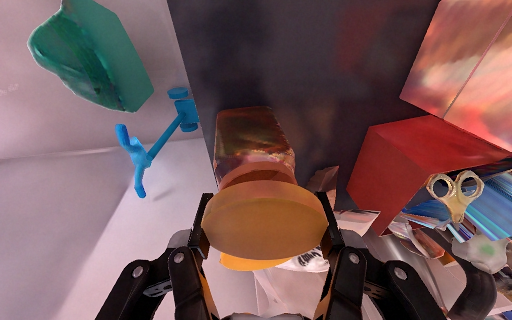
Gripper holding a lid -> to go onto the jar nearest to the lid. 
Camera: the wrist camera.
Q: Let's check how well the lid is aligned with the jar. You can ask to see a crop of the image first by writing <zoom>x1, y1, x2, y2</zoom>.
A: <zoom>180, 80, 370, 270</zoom>
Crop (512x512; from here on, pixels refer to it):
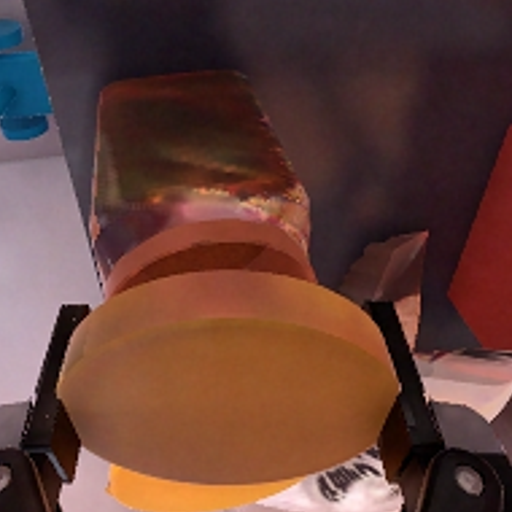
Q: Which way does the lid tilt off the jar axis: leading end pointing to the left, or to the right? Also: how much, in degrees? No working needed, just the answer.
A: 9° right
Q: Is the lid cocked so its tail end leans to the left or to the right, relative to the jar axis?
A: Left
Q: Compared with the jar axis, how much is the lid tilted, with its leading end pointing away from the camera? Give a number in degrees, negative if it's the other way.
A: +2
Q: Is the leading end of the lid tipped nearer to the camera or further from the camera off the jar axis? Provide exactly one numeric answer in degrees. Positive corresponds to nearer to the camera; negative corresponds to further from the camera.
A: -2
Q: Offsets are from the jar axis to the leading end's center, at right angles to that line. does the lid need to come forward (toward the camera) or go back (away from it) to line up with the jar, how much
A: back, 23 mm
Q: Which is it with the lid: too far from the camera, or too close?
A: Too close to the camera, 23 mm.
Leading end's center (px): [225, 377]
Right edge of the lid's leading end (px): [386, 368]
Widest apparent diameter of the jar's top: 219 px
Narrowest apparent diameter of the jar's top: 131 px
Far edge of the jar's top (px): [224, 371]
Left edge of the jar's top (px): [107, 337]
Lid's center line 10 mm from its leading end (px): [226, 416]
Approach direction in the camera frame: [-0.14, -0.65, 0.75]
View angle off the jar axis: 54°
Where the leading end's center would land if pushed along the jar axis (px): [205, 274]
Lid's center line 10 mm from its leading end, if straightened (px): [232, 416]
